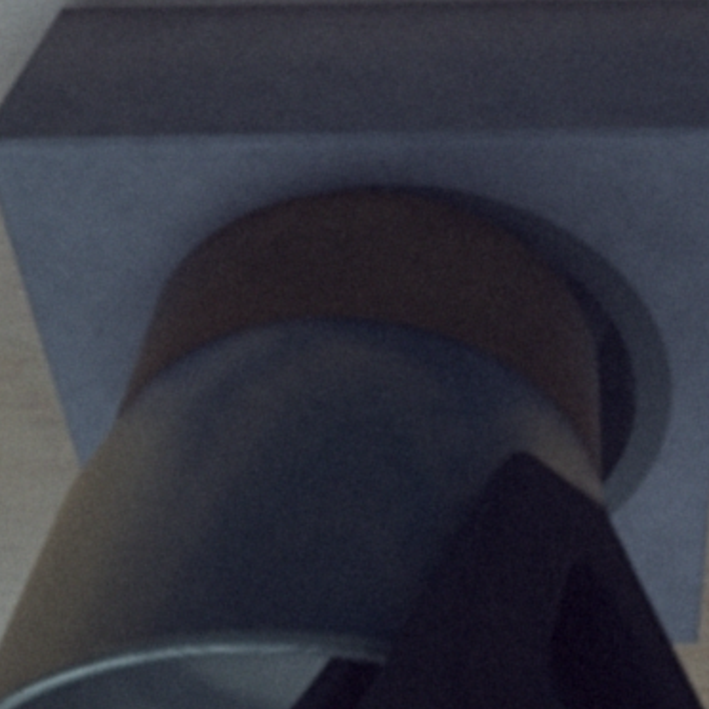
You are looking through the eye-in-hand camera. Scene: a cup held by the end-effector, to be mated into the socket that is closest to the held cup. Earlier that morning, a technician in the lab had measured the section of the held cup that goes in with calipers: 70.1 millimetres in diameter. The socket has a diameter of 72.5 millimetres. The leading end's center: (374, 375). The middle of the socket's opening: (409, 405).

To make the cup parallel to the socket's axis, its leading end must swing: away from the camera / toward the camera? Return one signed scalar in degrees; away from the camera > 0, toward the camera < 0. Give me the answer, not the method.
0
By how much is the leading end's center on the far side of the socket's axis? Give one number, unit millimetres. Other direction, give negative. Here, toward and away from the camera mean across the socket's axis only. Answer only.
-6.7
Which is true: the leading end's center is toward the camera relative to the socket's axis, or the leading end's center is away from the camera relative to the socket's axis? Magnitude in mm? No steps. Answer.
toward, 6.7 mm
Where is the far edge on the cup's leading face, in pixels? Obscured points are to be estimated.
(358, 528)
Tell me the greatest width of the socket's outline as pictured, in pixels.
458 px
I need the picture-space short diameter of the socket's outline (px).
339 px
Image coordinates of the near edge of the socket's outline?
(434, 219)
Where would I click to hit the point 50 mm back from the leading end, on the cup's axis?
(336, 634)
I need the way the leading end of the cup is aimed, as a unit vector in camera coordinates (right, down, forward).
[0.00, -0.60, 0.80]
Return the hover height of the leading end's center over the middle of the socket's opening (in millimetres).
1.4 mm
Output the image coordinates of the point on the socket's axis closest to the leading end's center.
(409, 411)
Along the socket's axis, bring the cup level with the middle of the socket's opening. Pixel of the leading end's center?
(375, 370)
